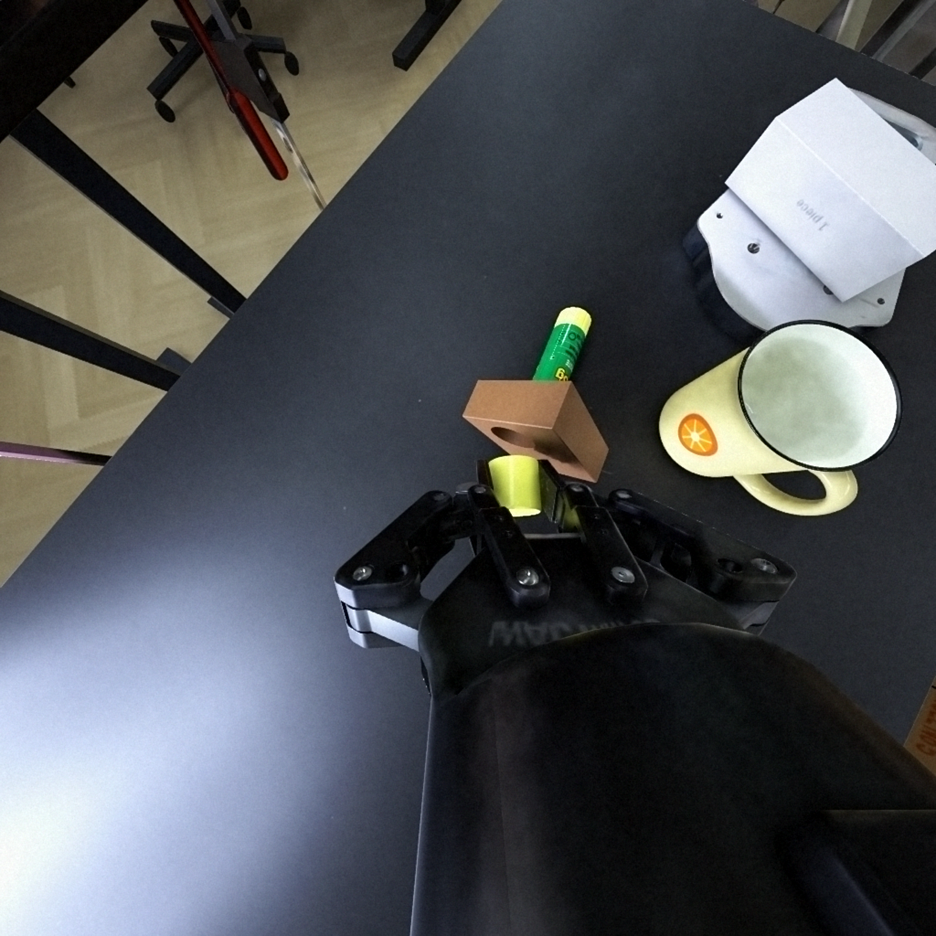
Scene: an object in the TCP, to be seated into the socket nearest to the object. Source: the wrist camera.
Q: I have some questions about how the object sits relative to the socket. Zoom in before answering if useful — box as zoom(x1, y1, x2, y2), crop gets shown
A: zoom(440, 390, 590, 540)
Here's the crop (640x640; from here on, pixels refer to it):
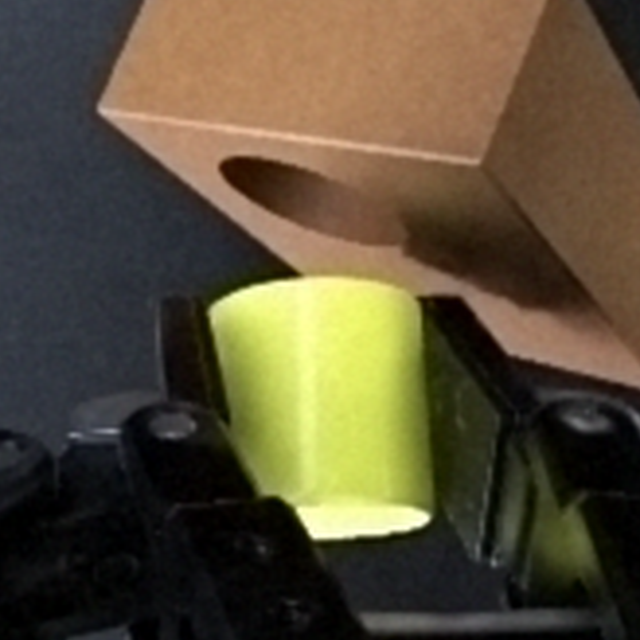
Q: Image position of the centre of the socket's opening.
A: (311, 203)
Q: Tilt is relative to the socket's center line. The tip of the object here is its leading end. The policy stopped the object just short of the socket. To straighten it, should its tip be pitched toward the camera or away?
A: Its tip should be pitched toward the camera.
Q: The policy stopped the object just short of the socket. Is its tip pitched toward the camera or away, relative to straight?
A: Its tip is pitched away from the camera.
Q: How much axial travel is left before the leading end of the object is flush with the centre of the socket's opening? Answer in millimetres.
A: 19.0 mm
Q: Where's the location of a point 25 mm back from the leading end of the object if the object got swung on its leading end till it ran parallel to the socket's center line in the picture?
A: (245, 476)
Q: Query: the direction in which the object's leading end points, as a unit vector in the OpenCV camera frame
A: [0.00, -0.95, 0.31]
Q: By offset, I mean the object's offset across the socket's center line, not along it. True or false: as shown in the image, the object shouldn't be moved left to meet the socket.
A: False
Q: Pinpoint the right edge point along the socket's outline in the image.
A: (407, 240)
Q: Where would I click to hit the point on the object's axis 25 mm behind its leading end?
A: (320, 487)
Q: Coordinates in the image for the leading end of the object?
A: (311, 314)
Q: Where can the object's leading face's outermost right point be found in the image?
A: (417, 314)
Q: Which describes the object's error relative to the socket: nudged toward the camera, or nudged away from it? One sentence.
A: It's nudged toward the camera.
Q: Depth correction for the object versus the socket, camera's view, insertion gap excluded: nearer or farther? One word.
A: farther
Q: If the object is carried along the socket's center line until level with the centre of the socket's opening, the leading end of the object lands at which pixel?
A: (360, 195)
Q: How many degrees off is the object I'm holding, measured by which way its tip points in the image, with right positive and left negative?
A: -23.3°
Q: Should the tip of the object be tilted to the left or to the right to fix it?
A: The tip should be tilted to the right.
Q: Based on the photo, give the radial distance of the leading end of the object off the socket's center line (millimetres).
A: 14.6 mm
